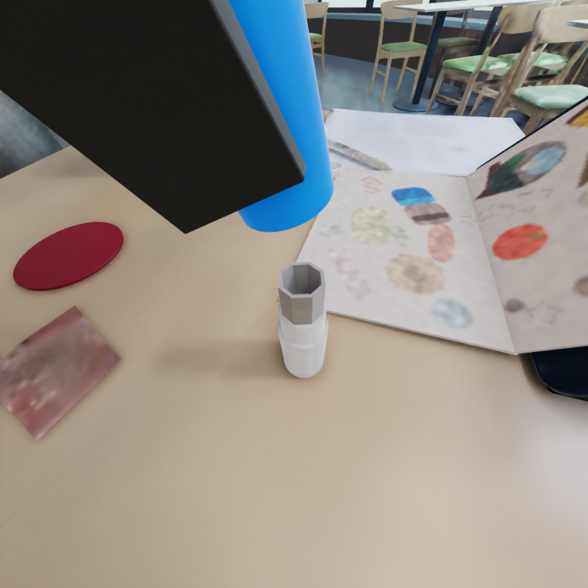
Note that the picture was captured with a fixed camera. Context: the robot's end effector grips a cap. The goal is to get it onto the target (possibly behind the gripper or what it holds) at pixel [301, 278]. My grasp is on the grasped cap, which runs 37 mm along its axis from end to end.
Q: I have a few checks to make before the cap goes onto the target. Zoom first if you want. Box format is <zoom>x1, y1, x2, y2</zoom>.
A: <zoom>170, 130, 400, 360</zoom>
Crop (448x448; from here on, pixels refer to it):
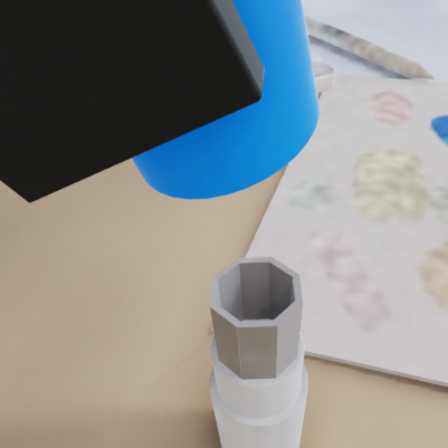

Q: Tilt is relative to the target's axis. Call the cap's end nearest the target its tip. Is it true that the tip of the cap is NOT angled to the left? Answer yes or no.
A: yes

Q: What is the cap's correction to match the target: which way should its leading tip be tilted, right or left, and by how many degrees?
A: Left, 14 degrees

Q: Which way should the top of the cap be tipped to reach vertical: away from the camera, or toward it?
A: away

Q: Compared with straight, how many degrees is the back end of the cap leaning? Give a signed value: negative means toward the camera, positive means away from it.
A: -3°

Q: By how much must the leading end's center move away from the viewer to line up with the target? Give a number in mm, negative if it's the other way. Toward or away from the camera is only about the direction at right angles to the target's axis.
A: +3.3

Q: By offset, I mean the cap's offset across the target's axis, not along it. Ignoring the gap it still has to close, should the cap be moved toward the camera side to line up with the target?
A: No

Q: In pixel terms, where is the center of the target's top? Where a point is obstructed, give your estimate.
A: [255, 290]

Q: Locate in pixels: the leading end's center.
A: [225, 133]

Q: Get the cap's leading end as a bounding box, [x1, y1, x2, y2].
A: [140, 76, 319, 201]

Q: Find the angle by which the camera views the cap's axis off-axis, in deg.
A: 58 degrees

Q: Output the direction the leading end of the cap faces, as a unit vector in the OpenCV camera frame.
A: [0.29, 0.53, 0.80]

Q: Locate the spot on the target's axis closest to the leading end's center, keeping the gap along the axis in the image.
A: [250, 117]

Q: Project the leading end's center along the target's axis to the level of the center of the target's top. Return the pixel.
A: [239, 304]
